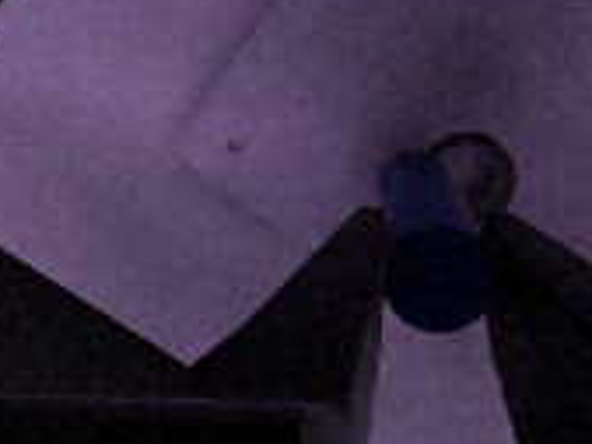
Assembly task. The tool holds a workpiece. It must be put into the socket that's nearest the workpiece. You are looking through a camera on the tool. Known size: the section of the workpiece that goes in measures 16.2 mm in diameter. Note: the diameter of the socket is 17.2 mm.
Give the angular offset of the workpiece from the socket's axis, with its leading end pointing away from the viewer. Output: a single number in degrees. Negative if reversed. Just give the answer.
4
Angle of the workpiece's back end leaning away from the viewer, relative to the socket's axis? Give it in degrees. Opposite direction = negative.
-4
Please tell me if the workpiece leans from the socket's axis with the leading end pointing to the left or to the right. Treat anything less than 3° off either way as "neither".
neither
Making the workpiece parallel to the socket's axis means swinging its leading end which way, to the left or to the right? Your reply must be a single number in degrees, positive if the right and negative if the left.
1
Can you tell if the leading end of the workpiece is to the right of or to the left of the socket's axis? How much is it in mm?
left, 11 mm
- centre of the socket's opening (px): [465, 181]
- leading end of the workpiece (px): [413, 187]
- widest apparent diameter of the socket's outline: 79 px
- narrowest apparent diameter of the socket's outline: 73 px
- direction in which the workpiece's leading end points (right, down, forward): [-0.01, -0.16, 0.99]
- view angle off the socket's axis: 21°
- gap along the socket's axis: 3 mm
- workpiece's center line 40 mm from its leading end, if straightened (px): [432, 273]
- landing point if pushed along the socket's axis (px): [412, 183]
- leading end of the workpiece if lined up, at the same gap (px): [467, 185]
